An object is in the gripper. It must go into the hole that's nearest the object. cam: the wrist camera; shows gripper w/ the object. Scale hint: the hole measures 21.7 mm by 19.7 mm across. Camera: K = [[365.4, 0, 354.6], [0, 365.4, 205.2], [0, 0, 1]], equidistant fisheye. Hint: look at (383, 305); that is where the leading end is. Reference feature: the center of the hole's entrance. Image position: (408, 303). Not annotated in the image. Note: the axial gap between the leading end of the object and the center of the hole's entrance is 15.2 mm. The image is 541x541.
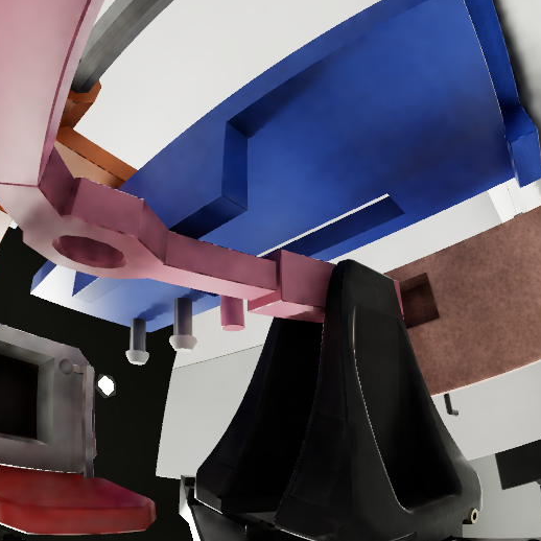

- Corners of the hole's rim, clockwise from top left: (378, 290), (426, 271), (439, 317), (389, 335)
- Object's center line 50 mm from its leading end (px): (268, 282)
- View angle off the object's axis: 38°
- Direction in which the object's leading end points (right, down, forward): [0.67, 0.30, 0.68]
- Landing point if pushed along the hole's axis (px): (399, 312)
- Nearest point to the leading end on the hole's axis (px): (392, 295)
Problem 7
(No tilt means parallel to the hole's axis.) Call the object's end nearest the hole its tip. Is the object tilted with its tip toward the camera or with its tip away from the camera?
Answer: It's tilted 10° with its tip toward the camera.
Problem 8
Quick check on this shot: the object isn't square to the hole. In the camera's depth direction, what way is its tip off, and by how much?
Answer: Toward the camera, 10°
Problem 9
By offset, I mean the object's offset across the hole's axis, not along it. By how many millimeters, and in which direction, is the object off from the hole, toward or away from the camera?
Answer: 1.6 mm away from the camera
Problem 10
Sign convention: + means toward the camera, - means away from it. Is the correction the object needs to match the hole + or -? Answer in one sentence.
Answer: The correction is +.
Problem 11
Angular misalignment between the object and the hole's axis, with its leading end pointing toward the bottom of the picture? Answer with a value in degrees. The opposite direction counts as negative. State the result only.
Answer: -10
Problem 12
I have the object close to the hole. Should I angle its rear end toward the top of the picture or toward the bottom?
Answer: Top
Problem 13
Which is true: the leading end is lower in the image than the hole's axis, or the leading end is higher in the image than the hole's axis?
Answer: Lower
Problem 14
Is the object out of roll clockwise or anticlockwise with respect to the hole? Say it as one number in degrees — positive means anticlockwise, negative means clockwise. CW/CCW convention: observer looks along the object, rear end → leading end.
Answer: -7
